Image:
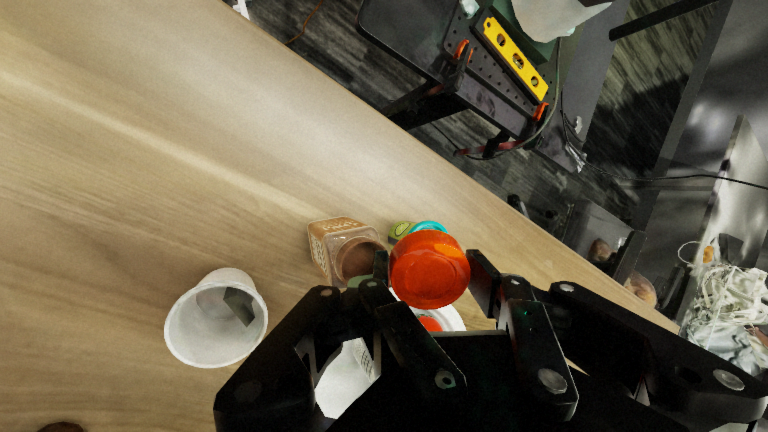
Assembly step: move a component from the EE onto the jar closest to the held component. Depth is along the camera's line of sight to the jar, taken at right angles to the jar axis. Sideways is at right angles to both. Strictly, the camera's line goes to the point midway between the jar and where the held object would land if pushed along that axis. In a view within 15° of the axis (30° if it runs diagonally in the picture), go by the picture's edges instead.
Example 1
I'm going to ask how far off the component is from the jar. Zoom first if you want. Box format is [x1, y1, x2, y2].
[330, 170, 510, 350]
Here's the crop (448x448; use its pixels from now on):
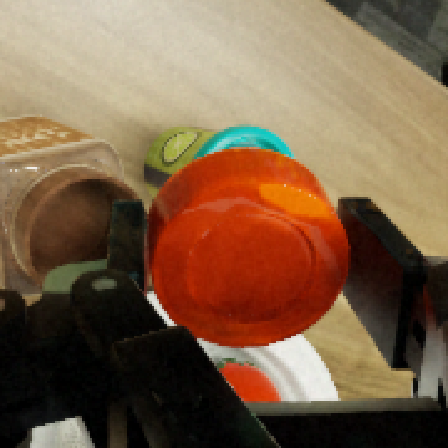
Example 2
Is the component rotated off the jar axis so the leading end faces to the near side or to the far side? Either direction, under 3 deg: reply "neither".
Far side
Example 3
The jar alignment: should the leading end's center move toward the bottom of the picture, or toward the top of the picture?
Down
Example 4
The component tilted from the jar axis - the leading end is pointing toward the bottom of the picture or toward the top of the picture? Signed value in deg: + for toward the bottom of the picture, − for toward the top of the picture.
-25
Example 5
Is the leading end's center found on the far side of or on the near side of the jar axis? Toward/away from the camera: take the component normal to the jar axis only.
Far side
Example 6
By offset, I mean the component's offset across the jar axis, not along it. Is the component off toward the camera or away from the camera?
away from the camera
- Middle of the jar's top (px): x=88, y=239
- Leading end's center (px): x=239, y=232
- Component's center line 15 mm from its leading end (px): x=251, y=269
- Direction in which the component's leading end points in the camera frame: [-0.04, -0.38, 0.92]
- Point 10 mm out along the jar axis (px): x=102, y=249
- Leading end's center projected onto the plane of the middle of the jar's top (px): x=159, y=194
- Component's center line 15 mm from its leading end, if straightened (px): x=277, y=250
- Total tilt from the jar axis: 27 deg
